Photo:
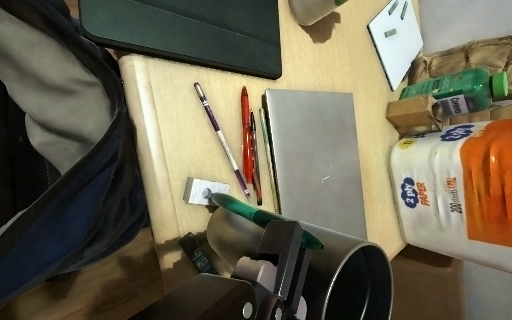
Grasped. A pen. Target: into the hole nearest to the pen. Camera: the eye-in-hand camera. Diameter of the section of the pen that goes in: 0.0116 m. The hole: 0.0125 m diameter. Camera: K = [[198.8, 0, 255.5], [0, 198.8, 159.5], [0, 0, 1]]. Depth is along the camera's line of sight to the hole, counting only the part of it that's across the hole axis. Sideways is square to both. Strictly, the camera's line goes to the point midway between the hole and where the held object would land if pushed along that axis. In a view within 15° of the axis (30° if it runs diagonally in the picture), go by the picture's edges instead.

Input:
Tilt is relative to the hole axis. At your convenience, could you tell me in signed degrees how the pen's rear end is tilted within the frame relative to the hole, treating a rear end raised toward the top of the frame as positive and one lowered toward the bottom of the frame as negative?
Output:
-2°
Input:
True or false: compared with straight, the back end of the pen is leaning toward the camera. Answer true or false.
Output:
false
